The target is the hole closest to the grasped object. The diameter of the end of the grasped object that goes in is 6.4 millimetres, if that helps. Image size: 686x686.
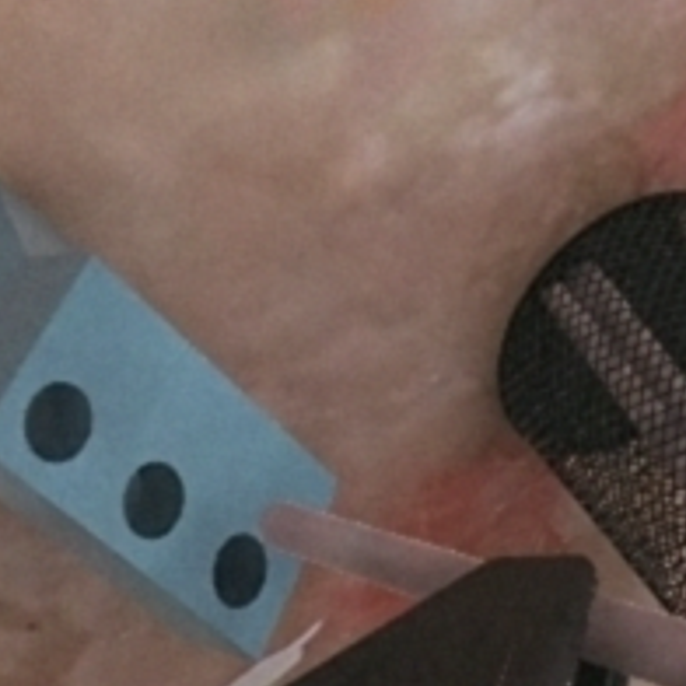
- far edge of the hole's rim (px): (183, 505)
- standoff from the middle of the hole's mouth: 20.5 mm
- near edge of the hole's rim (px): (123, 494)
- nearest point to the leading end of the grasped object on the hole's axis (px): (244, 516)
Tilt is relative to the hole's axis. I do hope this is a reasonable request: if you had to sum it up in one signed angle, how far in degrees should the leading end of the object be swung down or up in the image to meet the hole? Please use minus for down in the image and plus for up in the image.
-4.8°
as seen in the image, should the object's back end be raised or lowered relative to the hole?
it should be raised.
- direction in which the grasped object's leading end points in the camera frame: [-0.58, 0.05, 0.82]
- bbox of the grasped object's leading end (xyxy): [252, 501, 283, 540]
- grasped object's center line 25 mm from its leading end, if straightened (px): (404, 545)
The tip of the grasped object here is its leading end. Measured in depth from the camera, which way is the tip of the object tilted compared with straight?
Away from the camera
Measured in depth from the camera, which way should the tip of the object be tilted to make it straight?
Toward the camera
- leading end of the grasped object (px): (267, 520)
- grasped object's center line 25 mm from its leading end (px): (391, 561)
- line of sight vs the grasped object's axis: 38.9°
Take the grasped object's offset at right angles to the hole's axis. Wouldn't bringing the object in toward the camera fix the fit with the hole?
Yes
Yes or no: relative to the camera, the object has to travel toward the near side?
Yes
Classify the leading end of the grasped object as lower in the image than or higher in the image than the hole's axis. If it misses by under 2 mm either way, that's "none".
none
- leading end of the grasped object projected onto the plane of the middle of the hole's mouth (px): (176, 504)
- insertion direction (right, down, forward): [-0.65, 0.10, 0.75]
